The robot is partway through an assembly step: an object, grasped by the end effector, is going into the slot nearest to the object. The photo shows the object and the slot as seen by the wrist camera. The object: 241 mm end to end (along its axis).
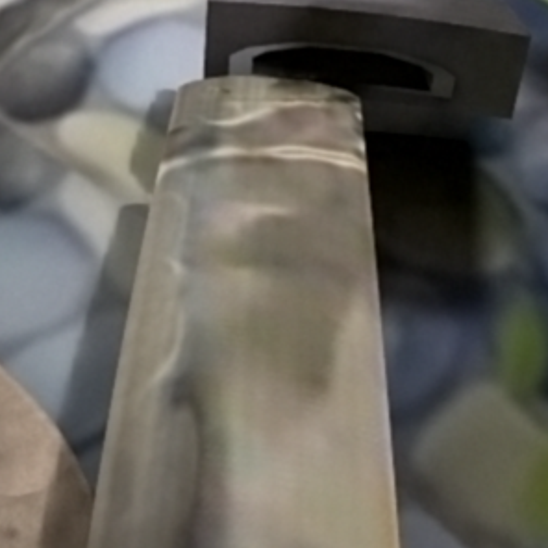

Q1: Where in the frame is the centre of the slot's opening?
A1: (343, 65)

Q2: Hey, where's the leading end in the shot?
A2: (269, 91)

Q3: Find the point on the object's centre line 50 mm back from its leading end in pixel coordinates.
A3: (262, 185)

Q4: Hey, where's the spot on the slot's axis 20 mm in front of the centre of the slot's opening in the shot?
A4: (346, 89)

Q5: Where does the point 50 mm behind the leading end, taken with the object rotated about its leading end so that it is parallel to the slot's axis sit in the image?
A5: (263, 166)

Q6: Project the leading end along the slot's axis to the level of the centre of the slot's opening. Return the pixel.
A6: (269, 86)

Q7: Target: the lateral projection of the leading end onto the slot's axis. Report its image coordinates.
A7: (344, 71)

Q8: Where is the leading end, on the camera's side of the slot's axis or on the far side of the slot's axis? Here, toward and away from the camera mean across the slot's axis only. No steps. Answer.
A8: far side

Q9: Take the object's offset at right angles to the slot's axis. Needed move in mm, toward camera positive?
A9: 5.4 mm

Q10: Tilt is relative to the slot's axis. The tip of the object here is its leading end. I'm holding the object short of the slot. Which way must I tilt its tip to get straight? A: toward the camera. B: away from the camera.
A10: B

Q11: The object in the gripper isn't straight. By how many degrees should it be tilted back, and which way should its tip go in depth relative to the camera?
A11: 6°, tip away from the camera
